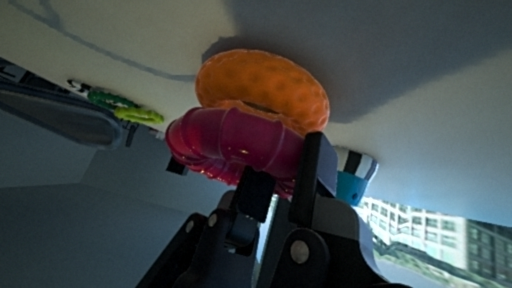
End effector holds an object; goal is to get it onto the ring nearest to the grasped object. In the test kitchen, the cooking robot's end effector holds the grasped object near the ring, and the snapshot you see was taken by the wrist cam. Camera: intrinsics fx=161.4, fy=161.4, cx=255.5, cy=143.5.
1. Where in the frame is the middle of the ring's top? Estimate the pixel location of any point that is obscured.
(255, 124)
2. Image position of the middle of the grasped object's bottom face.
(250, 145)
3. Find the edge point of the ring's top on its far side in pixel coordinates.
(251, 137)
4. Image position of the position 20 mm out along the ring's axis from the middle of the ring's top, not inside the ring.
(246, 152)
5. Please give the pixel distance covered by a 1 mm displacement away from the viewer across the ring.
0.5
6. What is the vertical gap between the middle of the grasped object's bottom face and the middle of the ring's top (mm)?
14.1
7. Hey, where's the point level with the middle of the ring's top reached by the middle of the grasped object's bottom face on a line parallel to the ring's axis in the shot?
(256, 126)
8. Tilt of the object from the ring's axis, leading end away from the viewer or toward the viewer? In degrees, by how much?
12 degrees away
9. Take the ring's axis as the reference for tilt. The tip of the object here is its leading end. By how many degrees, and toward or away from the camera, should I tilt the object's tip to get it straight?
12 degrees, toward the camera.
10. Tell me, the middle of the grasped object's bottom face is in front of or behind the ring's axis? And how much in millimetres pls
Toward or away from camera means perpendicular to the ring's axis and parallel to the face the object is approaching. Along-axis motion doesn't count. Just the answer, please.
3.0 mm behind
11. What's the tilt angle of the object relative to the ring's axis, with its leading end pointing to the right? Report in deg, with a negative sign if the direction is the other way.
0
